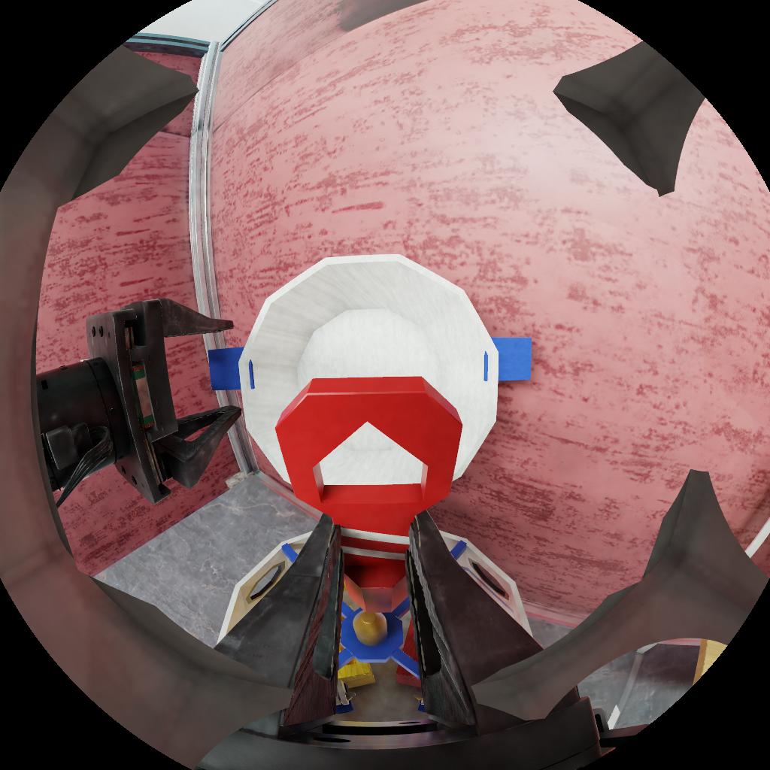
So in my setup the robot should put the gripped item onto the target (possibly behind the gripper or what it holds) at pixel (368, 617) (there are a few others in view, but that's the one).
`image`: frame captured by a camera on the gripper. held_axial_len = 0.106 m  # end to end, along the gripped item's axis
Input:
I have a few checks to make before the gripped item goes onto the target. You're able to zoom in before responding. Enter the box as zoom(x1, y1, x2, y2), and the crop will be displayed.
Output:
zoom(330, 530, 440, 640)
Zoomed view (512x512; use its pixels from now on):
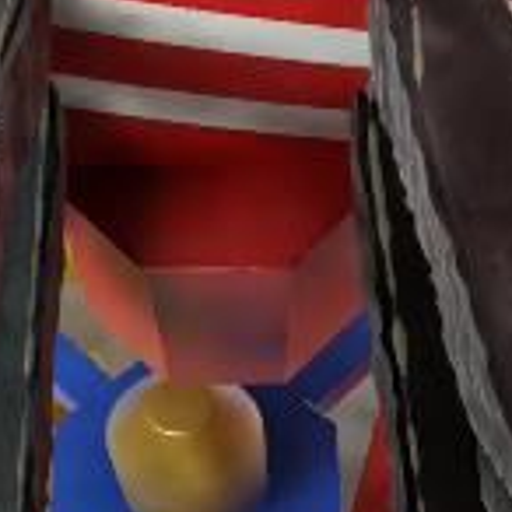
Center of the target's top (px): (178, 406)
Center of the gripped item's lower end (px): (225, 267)
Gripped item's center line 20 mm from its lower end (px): (219, 187)
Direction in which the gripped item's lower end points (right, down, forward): [0.01, 0.87, 0.49]
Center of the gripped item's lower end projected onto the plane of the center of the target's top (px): (232, 329)
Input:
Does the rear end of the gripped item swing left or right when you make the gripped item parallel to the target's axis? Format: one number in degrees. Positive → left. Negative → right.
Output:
0.3
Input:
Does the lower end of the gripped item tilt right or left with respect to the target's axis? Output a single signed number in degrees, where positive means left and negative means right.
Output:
0.3
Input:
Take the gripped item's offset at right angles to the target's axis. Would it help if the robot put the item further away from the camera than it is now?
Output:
No
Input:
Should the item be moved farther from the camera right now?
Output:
No
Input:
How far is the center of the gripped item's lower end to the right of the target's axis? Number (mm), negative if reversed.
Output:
7
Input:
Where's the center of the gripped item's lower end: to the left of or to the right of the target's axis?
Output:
Right
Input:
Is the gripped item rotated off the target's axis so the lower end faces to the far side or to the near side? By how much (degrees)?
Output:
5.2° to the far side
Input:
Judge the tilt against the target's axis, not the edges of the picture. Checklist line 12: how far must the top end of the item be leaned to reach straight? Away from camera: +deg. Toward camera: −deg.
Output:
5.2°
